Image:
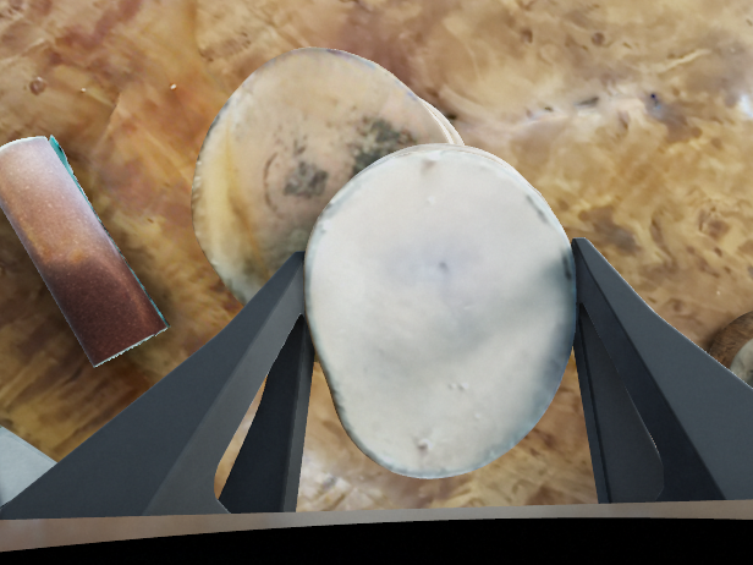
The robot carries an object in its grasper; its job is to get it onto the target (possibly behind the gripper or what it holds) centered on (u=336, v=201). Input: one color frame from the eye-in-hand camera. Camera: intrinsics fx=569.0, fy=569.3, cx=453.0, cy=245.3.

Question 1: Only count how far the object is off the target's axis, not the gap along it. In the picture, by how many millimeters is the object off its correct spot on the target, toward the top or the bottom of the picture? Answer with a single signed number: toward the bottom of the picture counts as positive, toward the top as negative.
+23.5 mm

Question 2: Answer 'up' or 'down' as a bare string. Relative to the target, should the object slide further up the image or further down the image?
up

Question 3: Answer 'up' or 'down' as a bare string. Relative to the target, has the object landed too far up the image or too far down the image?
down

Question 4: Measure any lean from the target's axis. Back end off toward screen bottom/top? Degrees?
Toward screen bottom, 4°

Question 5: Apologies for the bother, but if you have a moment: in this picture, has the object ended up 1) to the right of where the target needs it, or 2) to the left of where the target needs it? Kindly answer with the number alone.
1

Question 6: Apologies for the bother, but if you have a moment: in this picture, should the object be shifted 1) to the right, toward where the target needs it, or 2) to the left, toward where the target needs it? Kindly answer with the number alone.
2

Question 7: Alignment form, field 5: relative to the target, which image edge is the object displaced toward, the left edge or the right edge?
Right edge
